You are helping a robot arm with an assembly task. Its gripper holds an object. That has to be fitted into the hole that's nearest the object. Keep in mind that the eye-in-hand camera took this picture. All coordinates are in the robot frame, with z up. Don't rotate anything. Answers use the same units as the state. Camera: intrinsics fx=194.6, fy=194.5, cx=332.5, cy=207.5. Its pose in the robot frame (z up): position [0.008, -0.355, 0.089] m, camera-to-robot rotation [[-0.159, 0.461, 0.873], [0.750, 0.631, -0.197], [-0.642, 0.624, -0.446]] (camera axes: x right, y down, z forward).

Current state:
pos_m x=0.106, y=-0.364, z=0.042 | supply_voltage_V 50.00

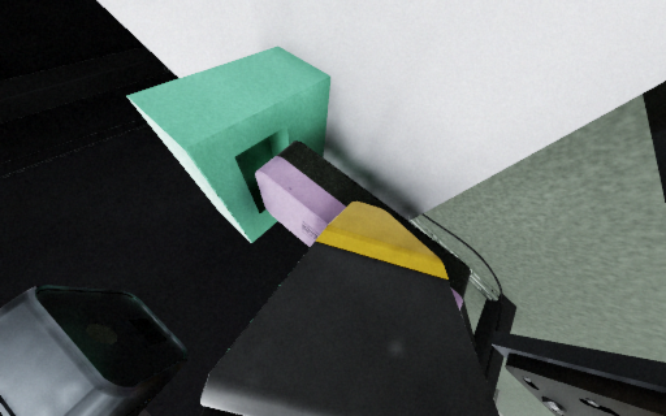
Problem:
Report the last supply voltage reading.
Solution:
50.00 V

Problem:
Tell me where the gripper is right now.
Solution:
x=0.106, y=-0.364, z=0.042
